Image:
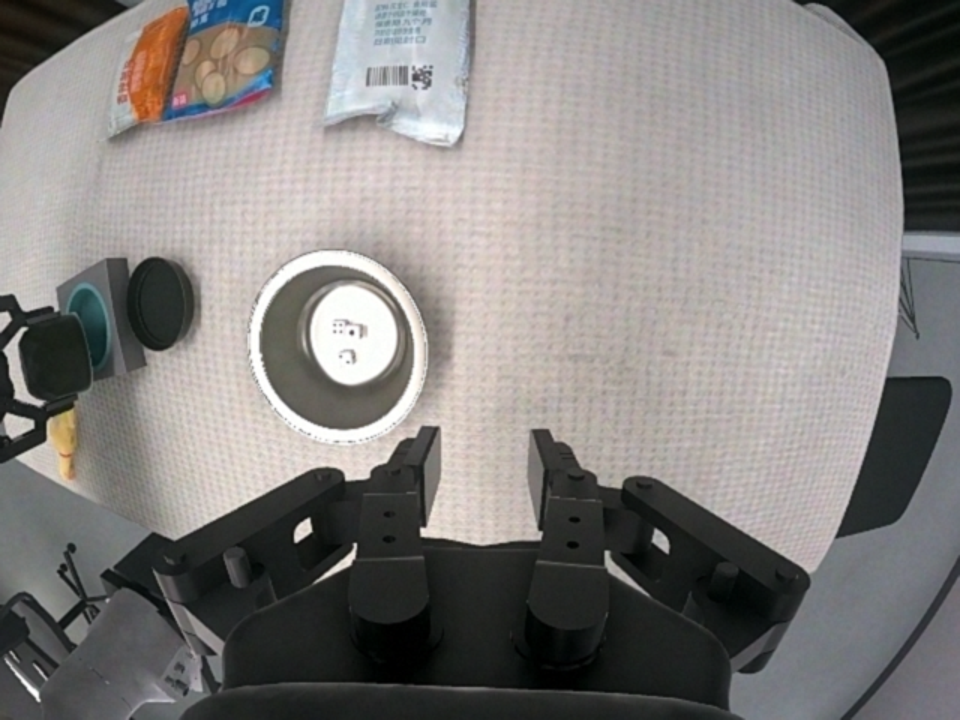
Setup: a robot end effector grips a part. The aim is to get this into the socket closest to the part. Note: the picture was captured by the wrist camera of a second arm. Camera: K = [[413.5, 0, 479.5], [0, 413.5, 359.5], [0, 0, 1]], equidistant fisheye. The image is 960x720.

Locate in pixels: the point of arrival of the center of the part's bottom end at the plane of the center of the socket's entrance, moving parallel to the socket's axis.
[91, 348]
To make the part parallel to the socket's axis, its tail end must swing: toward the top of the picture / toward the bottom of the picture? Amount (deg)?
0°
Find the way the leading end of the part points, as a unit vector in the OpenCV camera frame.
[0.35, -0.24, 0.90]
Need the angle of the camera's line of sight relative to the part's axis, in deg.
77
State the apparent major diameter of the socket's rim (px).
79
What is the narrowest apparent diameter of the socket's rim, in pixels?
38
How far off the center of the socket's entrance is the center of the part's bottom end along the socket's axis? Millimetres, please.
14.7 mm
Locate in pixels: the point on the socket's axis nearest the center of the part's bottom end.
[75, 330]
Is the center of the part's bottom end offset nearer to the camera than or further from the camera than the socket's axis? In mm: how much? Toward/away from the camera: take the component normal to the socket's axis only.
Hard to tell from this view: probably between 11.0 mm nearer and 2.0 mm further. I'd look again from closer, or from another side.
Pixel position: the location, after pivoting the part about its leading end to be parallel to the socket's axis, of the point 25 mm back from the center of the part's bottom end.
[61, 357]
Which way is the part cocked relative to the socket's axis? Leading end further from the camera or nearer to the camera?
nearer
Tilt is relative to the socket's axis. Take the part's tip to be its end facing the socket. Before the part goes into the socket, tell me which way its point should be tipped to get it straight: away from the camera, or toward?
Away
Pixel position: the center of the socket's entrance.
[86, 328]
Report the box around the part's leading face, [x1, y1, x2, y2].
[71, 311, 92, 390]
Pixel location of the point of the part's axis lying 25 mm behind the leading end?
[59, 357]
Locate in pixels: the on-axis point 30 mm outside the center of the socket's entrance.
[63, 333]
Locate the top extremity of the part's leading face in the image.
[74, 312]
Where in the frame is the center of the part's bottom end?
[80, 351]
